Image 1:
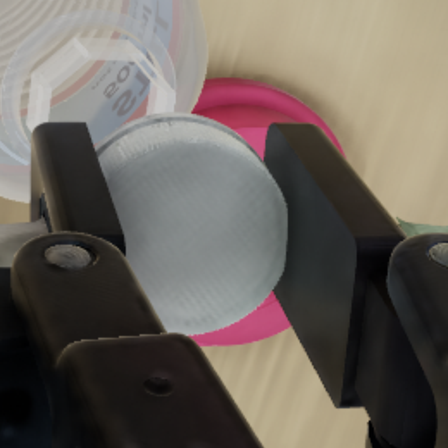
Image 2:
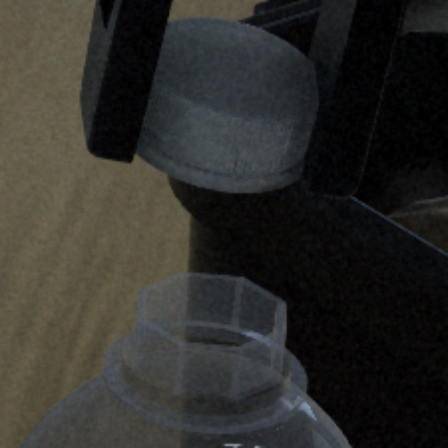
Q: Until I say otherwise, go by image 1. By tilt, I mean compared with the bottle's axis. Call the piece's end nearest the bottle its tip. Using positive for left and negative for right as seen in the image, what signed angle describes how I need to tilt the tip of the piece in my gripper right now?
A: 8°

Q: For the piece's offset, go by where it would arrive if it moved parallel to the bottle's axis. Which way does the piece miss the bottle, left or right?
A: right

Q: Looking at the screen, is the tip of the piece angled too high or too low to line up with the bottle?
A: Too low

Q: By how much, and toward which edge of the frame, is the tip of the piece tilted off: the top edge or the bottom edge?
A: 5° toward the bottom edge

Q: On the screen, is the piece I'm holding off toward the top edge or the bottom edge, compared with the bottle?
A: bottom

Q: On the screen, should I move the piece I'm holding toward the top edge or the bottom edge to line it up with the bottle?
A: top

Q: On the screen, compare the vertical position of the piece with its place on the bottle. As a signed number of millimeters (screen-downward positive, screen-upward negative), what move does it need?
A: -5.1 mm
